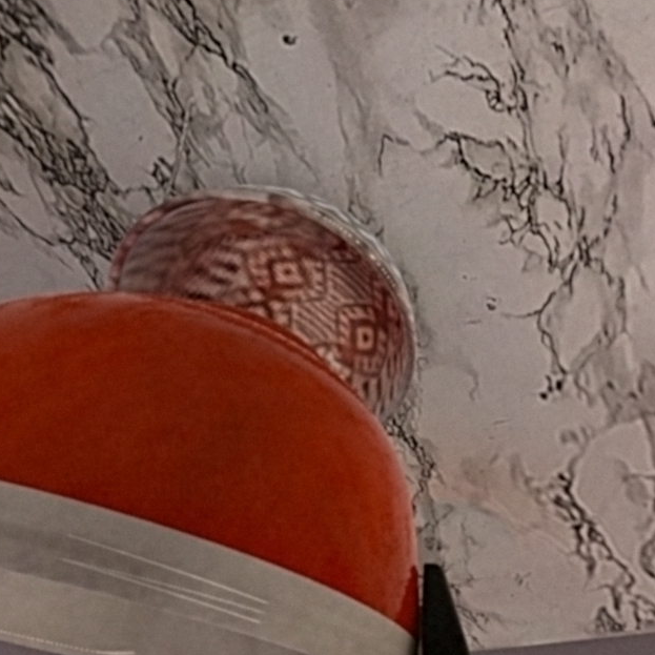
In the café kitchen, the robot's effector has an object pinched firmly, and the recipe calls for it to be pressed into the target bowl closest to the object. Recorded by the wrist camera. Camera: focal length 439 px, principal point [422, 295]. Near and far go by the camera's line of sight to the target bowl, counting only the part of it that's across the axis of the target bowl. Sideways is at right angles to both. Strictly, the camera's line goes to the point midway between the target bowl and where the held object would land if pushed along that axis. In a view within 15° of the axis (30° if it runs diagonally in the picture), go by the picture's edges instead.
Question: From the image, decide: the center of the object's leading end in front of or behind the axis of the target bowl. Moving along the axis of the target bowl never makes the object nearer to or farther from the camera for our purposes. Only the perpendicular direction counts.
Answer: In front
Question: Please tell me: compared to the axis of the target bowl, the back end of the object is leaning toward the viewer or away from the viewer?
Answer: Away
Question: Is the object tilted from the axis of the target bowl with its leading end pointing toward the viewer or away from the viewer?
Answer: Toward
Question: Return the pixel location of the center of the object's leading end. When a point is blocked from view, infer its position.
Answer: [240, 369]
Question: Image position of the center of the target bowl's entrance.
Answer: [260, 345]
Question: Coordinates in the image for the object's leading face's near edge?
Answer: [280, 322]
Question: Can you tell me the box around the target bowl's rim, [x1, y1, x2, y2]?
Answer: [115, 198, 407, 453]
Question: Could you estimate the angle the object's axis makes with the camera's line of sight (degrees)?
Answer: 60 deg
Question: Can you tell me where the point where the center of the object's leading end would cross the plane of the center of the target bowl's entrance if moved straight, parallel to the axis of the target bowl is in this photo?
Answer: [292, 301]
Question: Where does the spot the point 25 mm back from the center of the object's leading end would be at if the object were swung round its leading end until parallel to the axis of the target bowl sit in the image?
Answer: [190, 435]
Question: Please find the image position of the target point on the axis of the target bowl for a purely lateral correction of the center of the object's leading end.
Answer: [204, 420]
